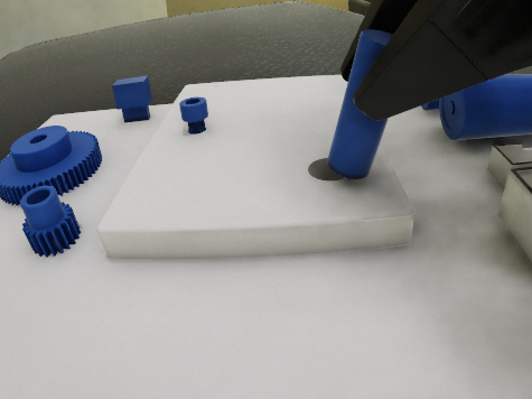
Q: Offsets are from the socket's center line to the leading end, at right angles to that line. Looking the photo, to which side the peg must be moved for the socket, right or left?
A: Left
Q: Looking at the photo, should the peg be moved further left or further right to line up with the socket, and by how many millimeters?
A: Further left, 6.6 mm
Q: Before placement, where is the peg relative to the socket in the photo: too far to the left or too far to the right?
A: It's too far to the right.
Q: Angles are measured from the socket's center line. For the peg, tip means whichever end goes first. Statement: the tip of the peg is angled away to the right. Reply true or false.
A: false
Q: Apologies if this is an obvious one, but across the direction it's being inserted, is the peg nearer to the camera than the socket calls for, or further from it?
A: nearer
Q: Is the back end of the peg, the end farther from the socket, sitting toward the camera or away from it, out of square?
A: Toward the camera
